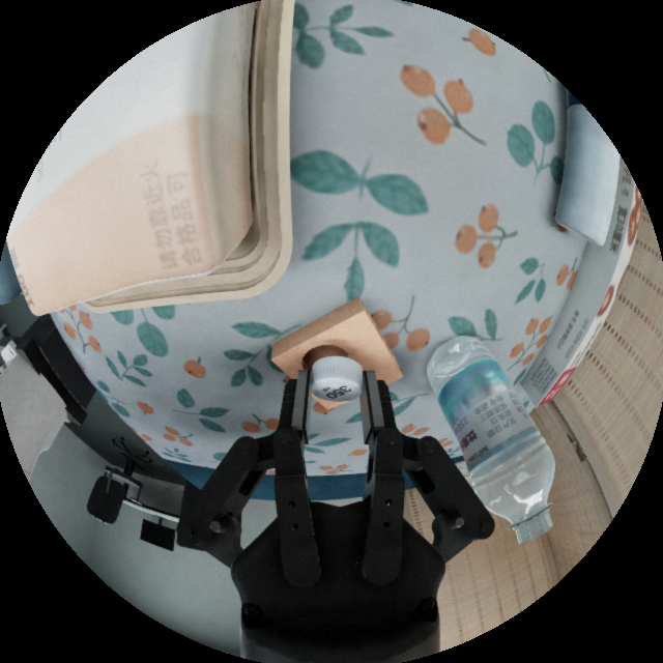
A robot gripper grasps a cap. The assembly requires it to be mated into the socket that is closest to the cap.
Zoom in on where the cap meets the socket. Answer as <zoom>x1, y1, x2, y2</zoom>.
<zoom>290, 300, 410, 420</zoom>
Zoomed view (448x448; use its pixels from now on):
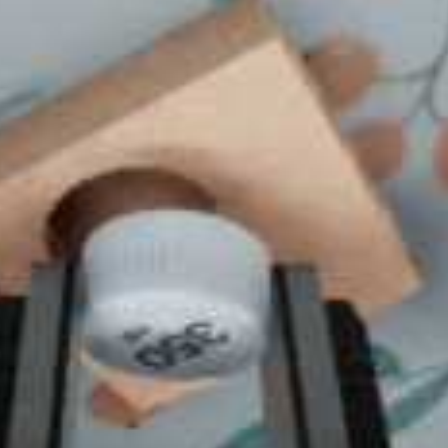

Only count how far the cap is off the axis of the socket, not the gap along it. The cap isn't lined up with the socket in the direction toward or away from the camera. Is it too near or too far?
Too near

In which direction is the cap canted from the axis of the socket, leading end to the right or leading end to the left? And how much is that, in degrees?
Right, 10°

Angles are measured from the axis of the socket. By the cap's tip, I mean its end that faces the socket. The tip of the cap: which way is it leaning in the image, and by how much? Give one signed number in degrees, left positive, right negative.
-10°

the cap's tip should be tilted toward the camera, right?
no

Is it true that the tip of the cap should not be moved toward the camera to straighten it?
Yes

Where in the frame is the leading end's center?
(176, 262)

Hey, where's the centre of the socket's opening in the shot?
(133, 236)

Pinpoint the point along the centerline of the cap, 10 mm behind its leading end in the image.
(172, 318)

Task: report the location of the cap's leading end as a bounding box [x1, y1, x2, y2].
[83, 208, 269, 307]

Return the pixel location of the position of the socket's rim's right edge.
(223, 225)

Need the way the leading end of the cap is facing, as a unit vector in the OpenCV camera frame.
[0.07, -0.75, 0.65]

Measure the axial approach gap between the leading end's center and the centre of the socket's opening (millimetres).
16 mm

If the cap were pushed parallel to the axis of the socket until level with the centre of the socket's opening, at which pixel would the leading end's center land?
(166, 194)
